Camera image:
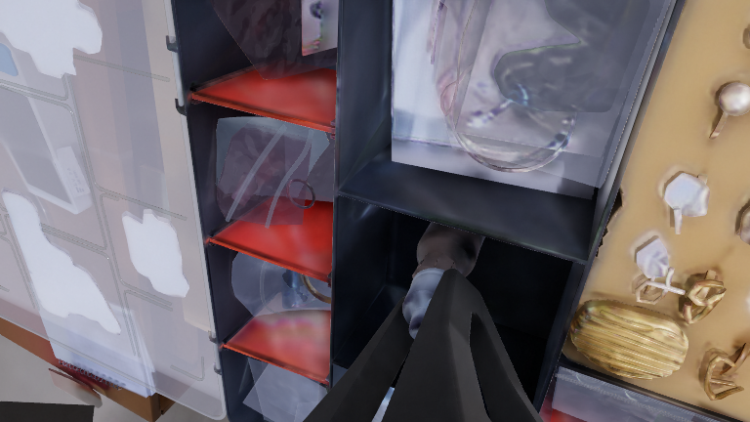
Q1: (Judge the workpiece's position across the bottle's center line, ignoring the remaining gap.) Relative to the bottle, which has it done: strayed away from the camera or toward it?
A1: toward

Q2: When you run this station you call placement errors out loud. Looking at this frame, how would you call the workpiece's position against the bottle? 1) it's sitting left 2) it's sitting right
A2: 2

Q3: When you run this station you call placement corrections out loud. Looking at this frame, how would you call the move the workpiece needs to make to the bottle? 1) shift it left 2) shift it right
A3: 1

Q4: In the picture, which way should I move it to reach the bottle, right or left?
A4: left

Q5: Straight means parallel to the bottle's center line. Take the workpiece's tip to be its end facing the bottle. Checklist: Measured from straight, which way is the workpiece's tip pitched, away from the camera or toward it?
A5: The tip is pitched 5° away from the camera.

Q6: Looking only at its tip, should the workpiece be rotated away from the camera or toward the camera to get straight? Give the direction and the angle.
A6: Toward the camera, 5°
